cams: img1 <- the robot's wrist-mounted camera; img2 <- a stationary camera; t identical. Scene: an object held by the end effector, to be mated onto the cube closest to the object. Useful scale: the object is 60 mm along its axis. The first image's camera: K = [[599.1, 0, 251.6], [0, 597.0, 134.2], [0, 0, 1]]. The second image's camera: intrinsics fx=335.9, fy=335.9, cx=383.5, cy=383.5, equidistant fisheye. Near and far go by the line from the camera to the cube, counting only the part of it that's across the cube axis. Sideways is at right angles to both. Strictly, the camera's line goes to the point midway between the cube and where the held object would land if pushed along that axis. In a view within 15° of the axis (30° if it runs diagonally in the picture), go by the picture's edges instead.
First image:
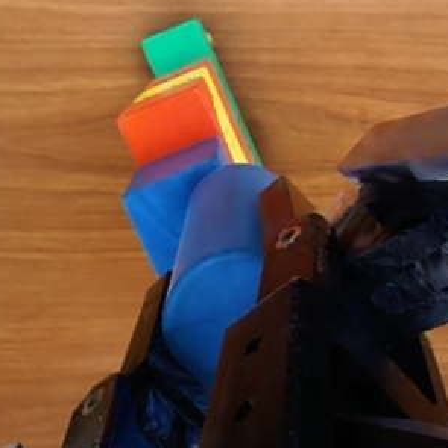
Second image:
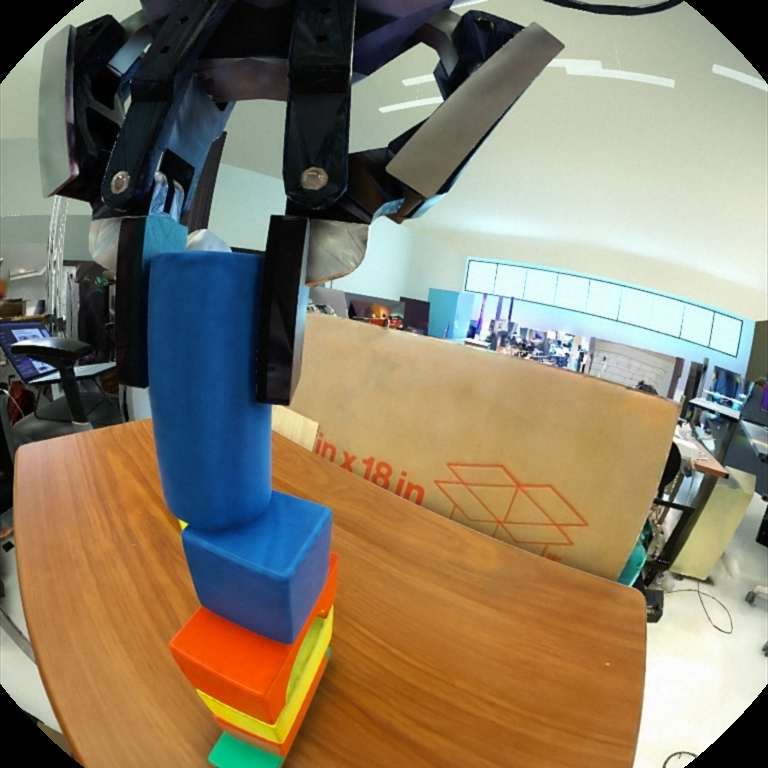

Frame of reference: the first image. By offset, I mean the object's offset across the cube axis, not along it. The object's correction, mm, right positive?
-15 mm
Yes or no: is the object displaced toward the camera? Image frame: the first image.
Yes
